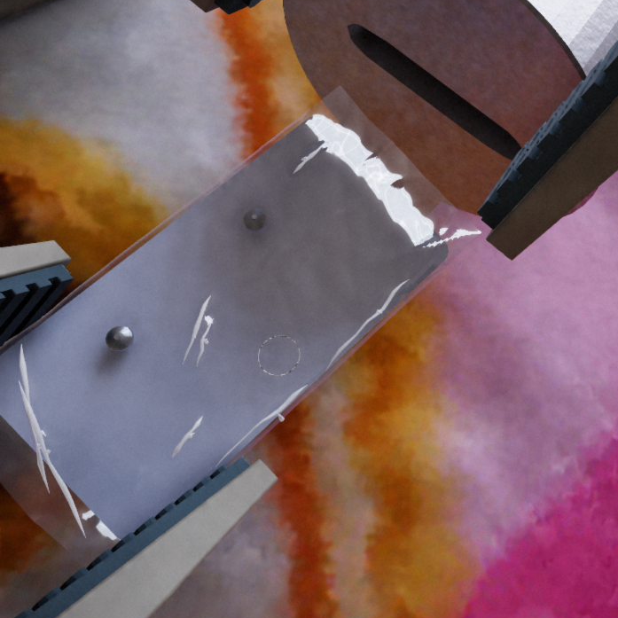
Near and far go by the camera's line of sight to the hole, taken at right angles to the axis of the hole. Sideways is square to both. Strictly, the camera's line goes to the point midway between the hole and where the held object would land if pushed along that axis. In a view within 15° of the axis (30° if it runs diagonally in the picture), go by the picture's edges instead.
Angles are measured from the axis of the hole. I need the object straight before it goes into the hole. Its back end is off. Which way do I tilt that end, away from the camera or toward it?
Toward the camera.

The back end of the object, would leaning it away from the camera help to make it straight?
No

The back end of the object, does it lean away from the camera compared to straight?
Yes

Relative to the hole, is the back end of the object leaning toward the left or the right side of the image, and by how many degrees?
Toward the left side, 10 degrees

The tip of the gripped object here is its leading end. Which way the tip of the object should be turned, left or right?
It should be turned to the left.

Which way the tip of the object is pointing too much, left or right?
It points too much to the right.

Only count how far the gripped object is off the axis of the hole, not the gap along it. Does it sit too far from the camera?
Yes.
